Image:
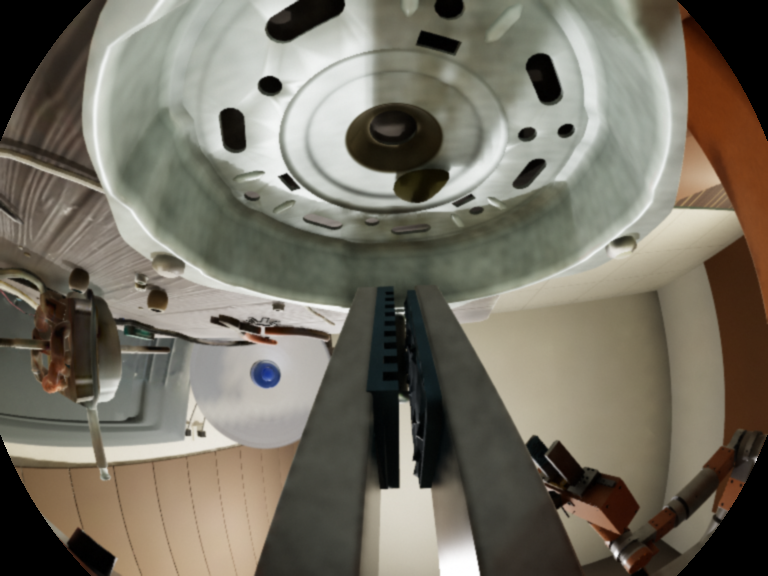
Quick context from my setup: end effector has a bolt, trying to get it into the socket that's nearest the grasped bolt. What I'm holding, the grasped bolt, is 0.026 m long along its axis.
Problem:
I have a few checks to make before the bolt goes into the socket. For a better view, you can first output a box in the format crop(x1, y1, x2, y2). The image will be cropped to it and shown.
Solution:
crop(340, 250, 510, 420)
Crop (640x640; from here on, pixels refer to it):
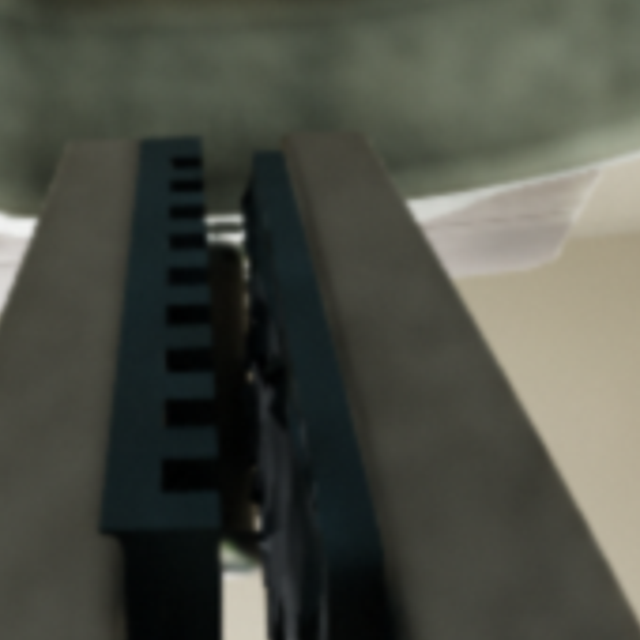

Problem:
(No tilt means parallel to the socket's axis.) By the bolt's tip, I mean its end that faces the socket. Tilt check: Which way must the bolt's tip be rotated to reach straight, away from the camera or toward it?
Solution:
The tip must be rotated 12° toward the camera.

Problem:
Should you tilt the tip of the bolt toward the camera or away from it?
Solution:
toward

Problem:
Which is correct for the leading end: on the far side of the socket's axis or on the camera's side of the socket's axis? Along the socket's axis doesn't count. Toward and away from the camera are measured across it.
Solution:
camera's side
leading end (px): (217, 243)
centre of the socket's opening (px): (221, 228)
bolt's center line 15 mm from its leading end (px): (224, 427)
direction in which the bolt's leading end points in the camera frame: [-0.02, -0.86, 0.50]
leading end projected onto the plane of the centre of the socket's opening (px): (215, 218)
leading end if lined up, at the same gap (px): (222, 252)
